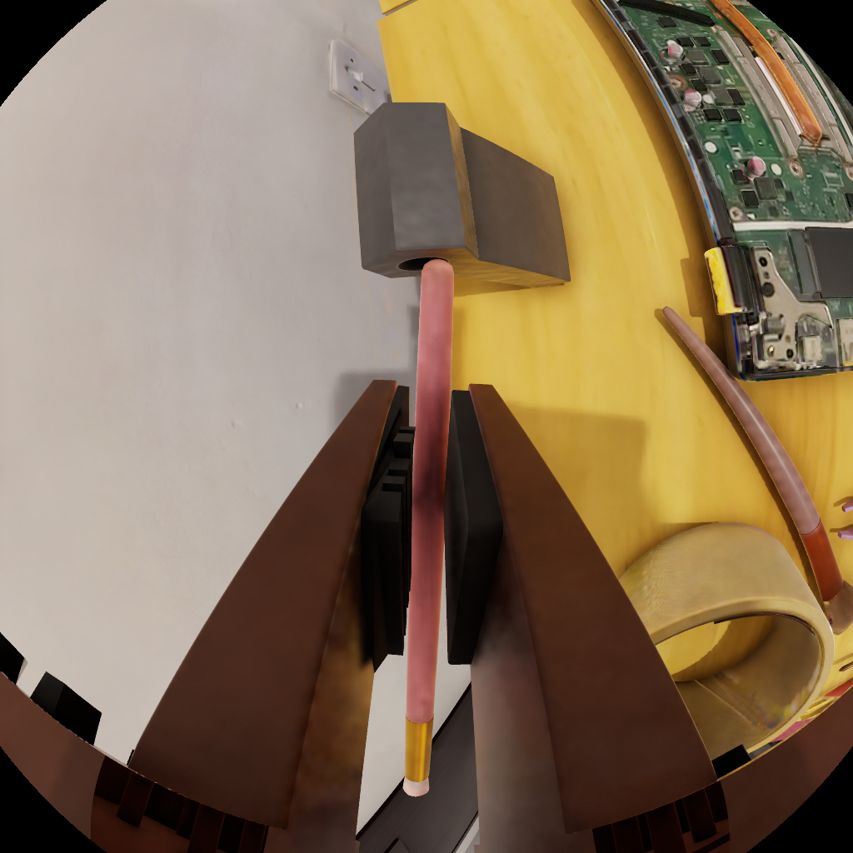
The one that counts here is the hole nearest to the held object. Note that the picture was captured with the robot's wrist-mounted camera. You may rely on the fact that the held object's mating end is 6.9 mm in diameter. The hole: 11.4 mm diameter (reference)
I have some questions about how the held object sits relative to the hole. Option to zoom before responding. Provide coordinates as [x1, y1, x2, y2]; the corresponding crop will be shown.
[380, 190, 570, 380]
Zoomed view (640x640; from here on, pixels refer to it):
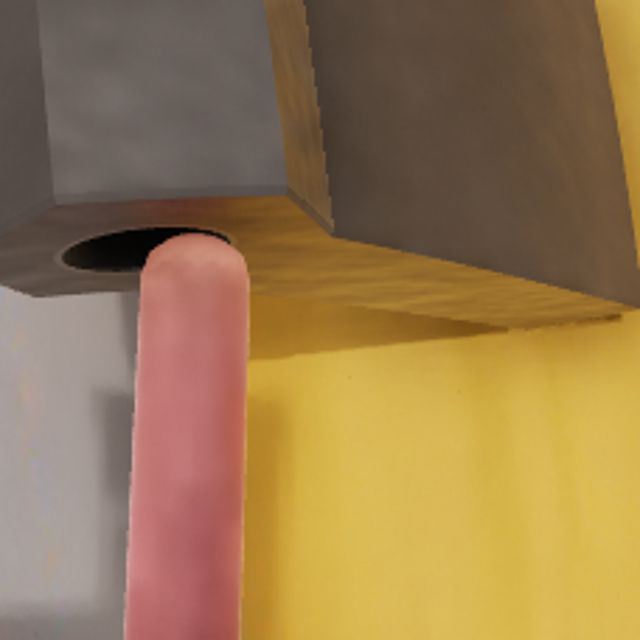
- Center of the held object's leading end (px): [196, 241]
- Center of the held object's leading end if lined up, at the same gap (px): [147, 269]
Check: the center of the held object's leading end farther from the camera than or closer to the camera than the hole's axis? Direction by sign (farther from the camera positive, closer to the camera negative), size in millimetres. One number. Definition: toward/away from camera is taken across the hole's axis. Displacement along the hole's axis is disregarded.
-6
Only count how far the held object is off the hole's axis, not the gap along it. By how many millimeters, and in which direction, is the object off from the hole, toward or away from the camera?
6 mm toward the camera
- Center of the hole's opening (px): [145, 250]
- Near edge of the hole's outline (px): [141, 228]
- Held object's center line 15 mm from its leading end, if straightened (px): [219, 470]
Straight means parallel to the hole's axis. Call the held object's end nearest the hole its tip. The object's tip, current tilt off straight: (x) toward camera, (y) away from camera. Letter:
y
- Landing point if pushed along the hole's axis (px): [194, 221]
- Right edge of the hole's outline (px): [230, 243]
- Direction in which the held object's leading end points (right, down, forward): [0.04, -1.00, -0.04]
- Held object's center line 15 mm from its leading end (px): [188, 466]
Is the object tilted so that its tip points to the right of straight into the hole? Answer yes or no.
yes
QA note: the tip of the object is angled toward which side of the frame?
Right
